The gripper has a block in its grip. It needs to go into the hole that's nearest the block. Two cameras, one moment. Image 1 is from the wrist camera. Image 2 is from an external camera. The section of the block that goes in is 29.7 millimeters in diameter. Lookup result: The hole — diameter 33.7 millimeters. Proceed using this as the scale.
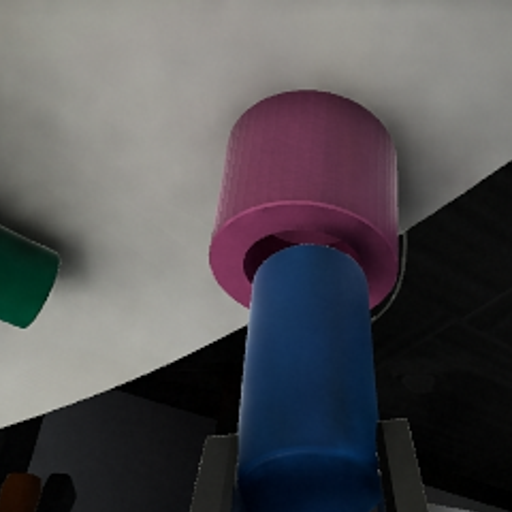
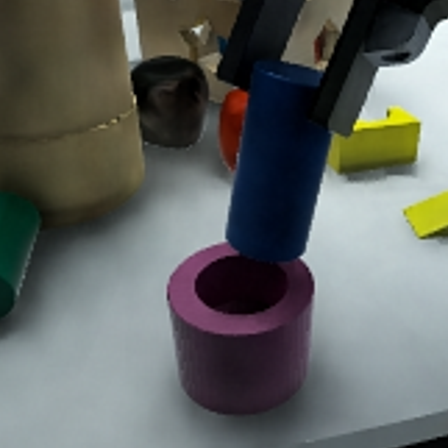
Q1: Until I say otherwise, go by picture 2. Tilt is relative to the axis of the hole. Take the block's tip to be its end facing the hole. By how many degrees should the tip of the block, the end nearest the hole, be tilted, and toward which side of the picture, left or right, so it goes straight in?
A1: 11° to the right

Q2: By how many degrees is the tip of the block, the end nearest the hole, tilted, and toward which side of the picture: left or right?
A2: 11° to the left

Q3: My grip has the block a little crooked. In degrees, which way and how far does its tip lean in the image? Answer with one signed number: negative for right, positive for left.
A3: 11°

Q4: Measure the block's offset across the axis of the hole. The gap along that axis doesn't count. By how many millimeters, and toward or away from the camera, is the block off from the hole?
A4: 5.7 mm away from the camera.

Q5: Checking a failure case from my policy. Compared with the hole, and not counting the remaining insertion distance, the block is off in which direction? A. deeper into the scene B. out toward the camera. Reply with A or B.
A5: A

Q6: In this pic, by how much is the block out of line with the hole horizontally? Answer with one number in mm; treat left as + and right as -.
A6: -8.6 mm

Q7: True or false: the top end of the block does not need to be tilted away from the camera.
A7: True
